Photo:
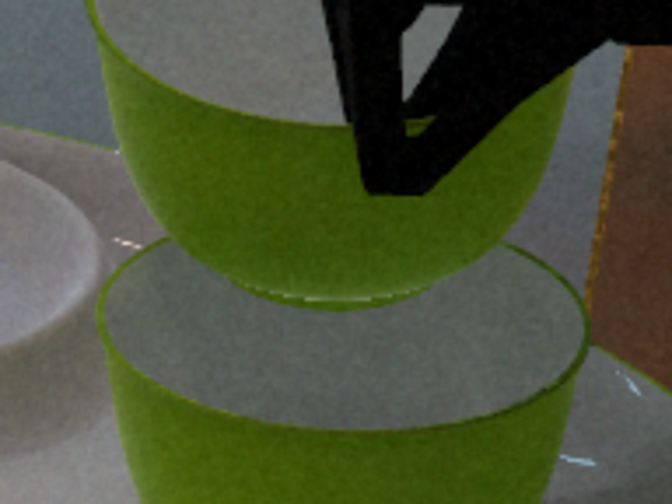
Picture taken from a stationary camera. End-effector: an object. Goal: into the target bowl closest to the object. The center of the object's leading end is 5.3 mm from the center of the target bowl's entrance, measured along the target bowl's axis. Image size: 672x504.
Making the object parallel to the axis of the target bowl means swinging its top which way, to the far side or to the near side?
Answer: Far side
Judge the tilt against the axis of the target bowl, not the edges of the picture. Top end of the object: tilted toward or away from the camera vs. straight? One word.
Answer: toward
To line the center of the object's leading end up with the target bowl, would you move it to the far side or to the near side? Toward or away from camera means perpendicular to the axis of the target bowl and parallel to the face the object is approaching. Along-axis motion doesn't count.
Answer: Near side
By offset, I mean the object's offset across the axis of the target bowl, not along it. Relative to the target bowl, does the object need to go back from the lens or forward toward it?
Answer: Forward toward the lens, 29.3 mm.
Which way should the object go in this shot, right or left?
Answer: It should go right.
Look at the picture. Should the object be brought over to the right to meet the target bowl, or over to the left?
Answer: right
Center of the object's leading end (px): (331, 237)
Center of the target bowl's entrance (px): (344, 314)
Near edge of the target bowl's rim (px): (340, 428)
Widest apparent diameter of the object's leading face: 258 px
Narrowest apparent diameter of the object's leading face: 143 px
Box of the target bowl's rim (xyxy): [103, 213, 582, 428]
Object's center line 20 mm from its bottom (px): (333, 165)
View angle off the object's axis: 56.3°
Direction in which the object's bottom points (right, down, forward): [-0.04, 0.77, 0.63]
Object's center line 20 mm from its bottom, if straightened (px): (334, 159)
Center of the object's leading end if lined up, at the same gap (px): (345, 294)
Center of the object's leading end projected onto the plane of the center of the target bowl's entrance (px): (330, 258)
